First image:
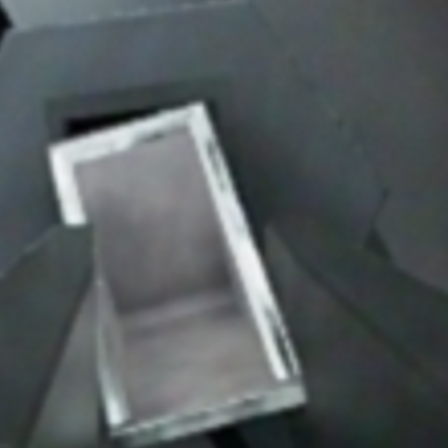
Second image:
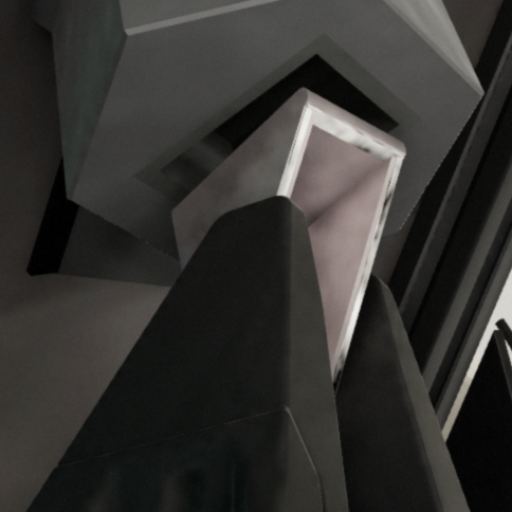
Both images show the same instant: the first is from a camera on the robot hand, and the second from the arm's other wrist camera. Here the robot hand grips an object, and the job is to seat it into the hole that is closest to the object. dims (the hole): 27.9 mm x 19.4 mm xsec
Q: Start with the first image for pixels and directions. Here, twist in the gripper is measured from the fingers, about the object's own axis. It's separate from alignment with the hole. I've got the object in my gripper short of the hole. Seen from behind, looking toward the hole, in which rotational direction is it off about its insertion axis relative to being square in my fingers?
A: Counter-clockwise
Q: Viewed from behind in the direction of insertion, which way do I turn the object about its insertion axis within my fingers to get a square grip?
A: Clockwise
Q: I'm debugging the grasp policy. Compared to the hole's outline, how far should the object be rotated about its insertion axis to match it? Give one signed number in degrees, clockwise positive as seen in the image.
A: 9°
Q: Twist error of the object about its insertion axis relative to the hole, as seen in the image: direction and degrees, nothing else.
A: counterclockwise 9°
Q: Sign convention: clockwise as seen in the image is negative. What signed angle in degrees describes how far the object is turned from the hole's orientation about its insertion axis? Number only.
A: 9
